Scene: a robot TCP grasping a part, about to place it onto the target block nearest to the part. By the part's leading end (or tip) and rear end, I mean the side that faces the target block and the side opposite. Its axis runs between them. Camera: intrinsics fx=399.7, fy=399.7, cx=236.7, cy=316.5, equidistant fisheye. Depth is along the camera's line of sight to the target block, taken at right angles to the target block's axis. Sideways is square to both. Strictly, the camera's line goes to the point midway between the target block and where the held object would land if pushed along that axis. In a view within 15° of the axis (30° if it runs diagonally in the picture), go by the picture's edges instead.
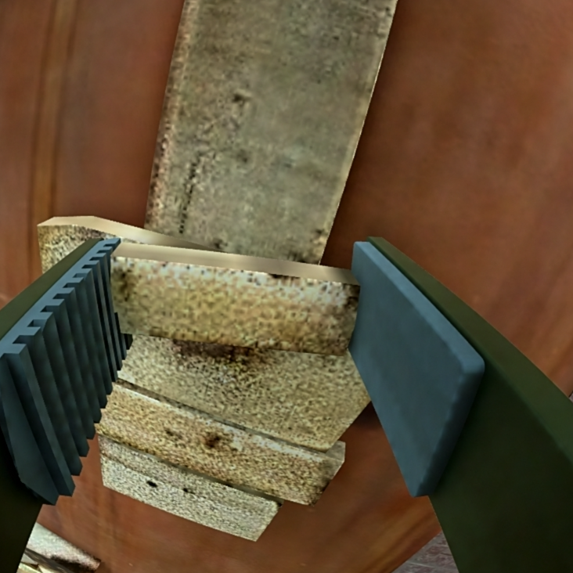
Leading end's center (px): [235, 290]
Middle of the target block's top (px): [196, 340]
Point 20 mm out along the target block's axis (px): [167, 386]
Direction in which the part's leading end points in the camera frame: [-0.01, -0.47, 0.88]

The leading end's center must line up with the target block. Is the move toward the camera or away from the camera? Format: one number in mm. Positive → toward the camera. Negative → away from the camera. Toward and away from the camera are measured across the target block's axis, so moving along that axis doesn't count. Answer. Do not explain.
-24.8

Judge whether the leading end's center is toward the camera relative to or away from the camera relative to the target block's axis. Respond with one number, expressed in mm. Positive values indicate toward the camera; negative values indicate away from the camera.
24.8

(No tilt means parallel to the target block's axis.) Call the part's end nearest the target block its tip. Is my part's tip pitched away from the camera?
Yes.

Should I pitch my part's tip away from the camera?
No.
